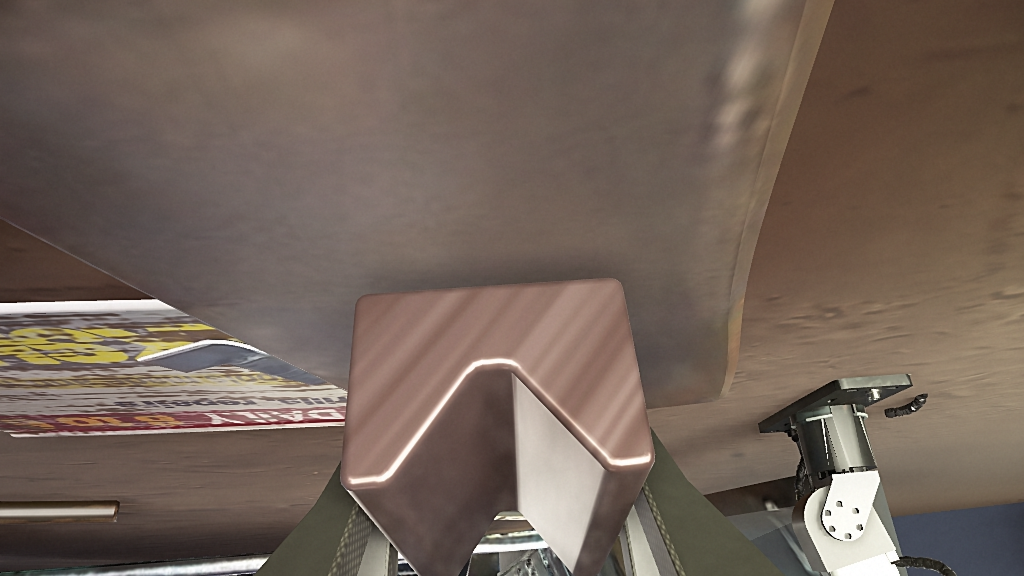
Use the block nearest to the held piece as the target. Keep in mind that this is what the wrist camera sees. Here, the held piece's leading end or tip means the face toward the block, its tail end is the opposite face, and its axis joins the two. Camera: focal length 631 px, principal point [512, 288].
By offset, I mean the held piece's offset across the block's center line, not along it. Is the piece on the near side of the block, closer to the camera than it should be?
No

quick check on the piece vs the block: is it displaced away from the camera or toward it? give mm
away from the camera, 8.8 mm
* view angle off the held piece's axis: 65°
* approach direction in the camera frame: [-0.06, -0.91, 0.40]
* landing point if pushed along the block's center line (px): [496, 343]

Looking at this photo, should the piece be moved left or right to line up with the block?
It should be moved right.

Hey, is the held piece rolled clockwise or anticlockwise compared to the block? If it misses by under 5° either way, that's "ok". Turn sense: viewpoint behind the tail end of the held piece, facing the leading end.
clockwise

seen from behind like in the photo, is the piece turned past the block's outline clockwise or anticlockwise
clockwise
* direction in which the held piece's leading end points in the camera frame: [-0.06, -0.83, 0.56]
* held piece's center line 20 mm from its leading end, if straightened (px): [503, 470]

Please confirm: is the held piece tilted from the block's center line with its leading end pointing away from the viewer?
yes

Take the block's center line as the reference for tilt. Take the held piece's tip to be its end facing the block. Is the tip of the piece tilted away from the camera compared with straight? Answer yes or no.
yes
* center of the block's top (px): [502, 332]
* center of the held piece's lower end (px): [499, 391]
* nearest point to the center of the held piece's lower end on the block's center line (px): [505, 381]
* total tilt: 10°
